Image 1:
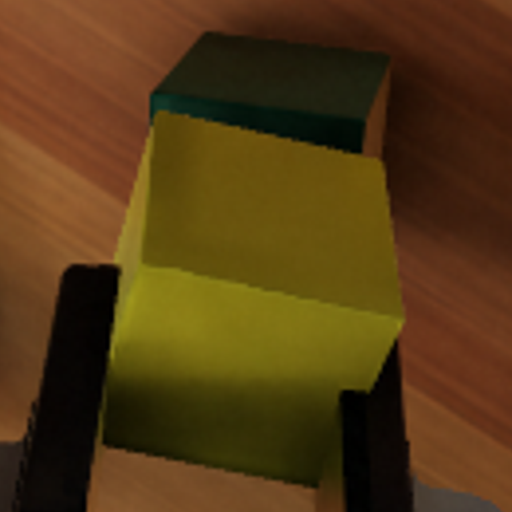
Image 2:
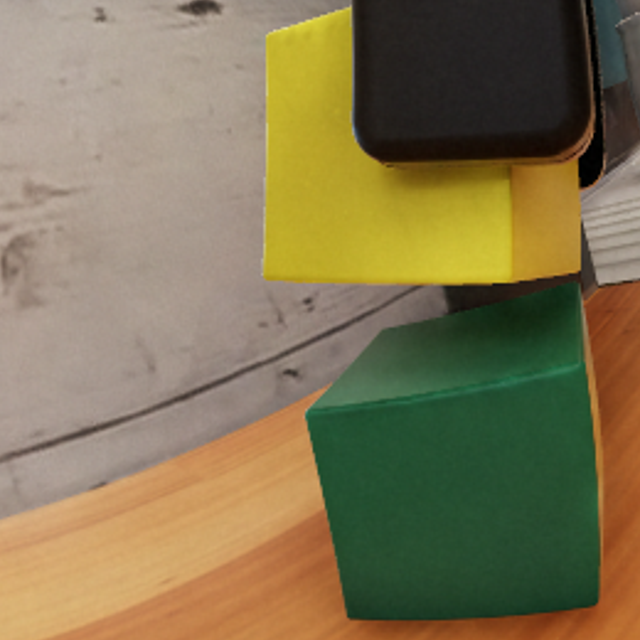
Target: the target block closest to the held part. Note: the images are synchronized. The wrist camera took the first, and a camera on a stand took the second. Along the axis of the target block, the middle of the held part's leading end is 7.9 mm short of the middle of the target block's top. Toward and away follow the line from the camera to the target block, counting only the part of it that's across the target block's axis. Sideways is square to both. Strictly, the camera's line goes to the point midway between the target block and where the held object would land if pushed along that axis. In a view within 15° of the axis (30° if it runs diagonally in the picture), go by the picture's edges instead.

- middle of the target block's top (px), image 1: x=248, y=206
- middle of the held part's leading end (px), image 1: x=240, y=221
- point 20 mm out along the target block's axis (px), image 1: x=212, y=273
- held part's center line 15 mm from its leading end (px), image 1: x=239, y=299
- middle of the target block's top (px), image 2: x=460, y=342
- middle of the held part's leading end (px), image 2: x=434, y=280
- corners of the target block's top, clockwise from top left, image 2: x=379, y=327, x=579, y=277, x=586, y=361, x=299, y=412
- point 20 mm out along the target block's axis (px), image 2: x=419, y=176
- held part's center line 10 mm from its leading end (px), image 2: x=434, y=193
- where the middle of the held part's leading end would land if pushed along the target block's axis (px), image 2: x=448, y=343
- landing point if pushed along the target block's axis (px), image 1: x=253, y=197

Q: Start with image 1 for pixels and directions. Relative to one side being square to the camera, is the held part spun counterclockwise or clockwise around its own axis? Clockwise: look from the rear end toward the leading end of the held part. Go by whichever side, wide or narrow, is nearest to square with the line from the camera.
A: clockwise

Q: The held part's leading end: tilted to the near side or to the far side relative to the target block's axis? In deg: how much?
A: 7° to the near side

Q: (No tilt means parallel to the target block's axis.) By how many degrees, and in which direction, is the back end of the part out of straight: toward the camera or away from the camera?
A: 7°, away from the camera

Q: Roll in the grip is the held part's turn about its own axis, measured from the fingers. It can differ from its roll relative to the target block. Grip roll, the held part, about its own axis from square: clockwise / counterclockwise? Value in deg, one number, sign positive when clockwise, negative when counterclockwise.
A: 9

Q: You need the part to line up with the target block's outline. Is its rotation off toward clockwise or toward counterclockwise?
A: It's off toward clockwise.

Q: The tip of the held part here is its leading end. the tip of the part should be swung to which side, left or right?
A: right

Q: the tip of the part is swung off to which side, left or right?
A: left

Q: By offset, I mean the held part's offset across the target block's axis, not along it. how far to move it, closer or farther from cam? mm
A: farther, 1.7 mm

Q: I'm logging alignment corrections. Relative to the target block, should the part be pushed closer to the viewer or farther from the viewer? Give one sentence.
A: It should be pushed farther from the viewer.

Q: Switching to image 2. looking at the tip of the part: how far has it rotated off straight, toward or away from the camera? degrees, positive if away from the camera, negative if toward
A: -10°

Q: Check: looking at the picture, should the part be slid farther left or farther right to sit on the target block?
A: Farther right

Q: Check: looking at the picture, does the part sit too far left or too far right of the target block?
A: Too far left
